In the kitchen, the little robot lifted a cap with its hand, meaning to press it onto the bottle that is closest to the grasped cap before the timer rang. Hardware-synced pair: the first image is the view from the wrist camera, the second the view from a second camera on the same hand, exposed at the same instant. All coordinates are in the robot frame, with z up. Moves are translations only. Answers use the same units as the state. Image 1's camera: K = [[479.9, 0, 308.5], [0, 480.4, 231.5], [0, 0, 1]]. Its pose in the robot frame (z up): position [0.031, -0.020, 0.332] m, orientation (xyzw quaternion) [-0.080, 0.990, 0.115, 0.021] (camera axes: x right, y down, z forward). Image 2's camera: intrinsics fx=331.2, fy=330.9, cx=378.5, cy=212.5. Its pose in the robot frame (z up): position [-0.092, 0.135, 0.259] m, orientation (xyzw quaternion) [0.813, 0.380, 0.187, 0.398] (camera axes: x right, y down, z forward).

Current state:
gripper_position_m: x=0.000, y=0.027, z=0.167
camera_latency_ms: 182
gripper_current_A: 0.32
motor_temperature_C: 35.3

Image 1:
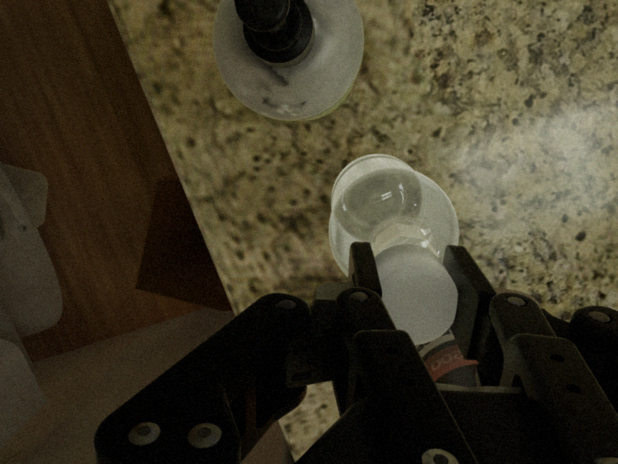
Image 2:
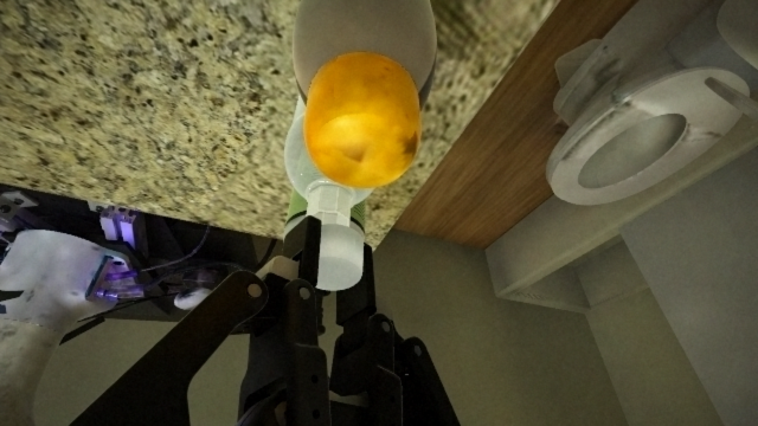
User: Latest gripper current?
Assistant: 0.32 A

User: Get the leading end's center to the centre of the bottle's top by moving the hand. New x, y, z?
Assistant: x=-0.002, y=0.023, z=0.154
